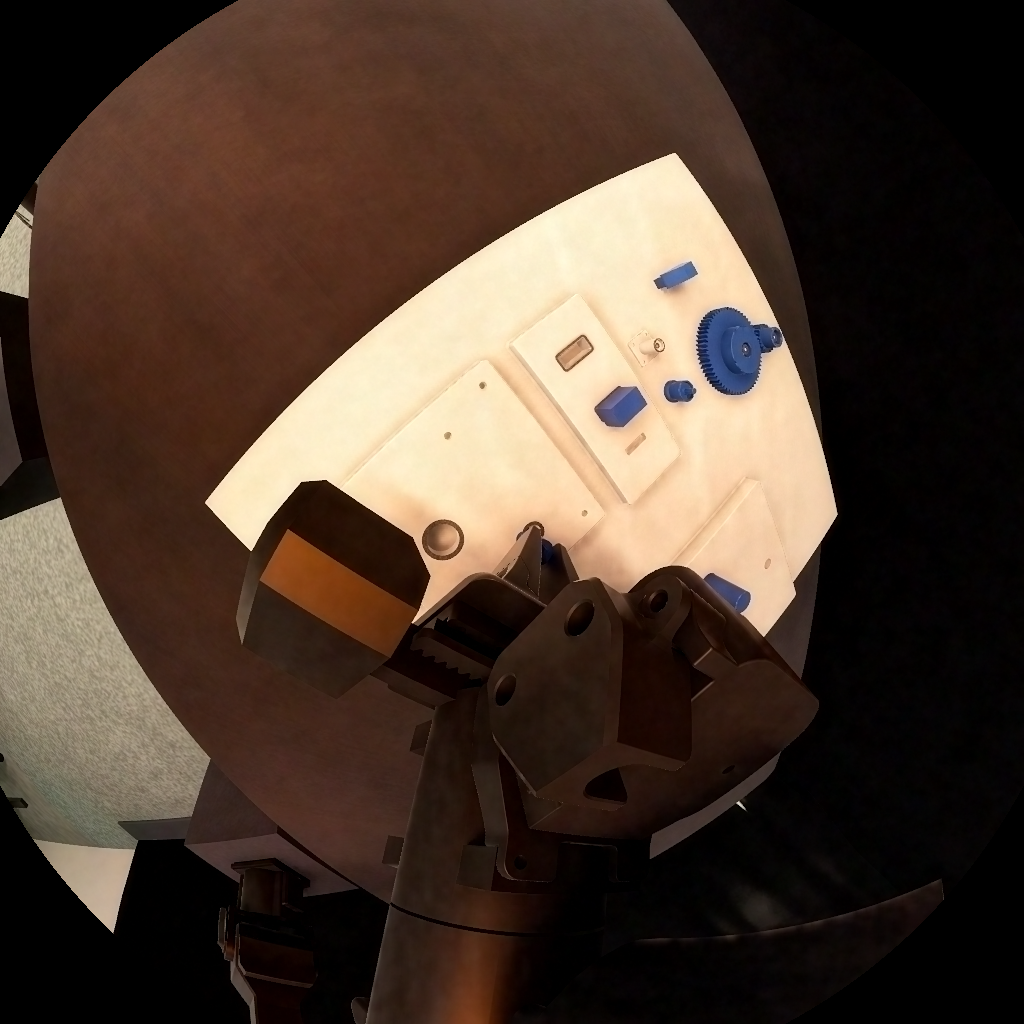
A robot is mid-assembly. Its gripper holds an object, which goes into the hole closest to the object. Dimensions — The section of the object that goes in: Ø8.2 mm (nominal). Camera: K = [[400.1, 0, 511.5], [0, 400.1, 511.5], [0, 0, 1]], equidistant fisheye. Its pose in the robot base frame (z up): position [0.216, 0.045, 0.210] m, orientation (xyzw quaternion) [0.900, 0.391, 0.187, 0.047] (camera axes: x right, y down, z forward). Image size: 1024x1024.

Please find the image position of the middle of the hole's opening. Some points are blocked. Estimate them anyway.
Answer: [533, 532]

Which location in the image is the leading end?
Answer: [523, 538]

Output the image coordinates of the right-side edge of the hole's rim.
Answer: [541, 531]

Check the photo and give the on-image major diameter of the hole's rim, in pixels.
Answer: 16

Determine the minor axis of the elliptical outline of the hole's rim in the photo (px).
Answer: 14

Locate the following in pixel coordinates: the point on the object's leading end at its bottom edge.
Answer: [523, 546]

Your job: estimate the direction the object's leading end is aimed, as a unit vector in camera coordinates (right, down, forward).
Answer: [-0.26, -0.18, 0.95]

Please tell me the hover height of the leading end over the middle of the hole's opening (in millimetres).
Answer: 4.0

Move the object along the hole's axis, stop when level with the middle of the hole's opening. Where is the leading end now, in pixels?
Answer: [520, 536]

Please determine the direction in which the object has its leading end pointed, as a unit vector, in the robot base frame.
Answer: [0.07, -0.01, -1.00]

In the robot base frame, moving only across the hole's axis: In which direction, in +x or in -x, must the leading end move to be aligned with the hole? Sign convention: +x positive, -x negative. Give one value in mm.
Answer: 3.7

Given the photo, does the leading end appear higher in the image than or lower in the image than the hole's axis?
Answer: lower

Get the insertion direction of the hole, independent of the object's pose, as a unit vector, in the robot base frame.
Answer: [0.00, 0.00, -1.00]

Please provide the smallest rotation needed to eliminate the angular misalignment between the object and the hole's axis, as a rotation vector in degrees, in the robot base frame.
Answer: [1, 4, 0]

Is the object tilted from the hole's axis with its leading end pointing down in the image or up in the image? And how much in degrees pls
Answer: Hard to tell from this view: probably between 18° up and 17° down. A closer look or another angle would help.

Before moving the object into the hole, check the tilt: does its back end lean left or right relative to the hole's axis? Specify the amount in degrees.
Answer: Unclear from this view: probably between 16° left and 19° right. I'd look again from closer, or from another side.
